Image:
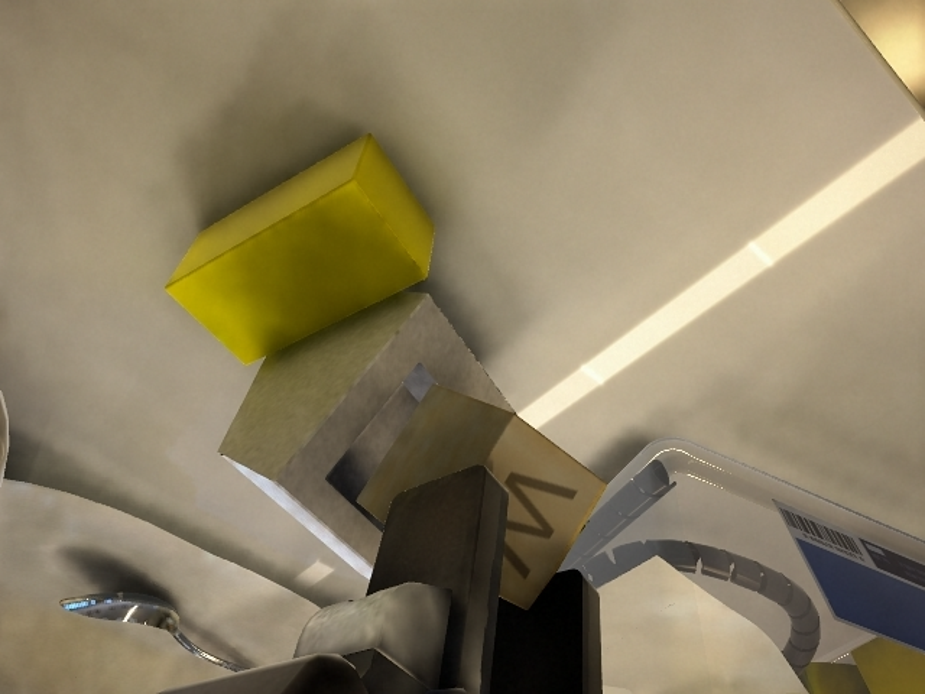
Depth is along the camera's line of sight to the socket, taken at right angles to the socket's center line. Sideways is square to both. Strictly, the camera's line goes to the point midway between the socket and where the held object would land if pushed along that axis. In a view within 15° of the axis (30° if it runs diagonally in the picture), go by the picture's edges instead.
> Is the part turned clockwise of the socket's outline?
No.
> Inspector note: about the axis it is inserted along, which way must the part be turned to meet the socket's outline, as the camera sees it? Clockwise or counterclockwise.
clockwise
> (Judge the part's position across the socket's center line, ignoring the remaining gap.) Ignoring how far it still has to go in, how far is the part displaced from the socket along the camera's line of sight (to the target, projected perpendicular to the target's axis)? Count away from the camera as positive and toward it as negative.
-3.1 mm
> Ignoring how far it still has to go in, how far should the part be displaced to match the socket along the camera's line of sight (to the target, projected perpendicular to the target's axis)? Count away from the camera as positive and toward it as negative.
+3.1 mm
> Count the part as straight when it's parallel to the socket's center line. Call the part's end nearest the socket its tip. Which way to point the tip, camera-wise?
Toward the camera.
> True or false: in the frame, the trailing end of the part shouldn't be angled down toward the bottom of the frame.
True
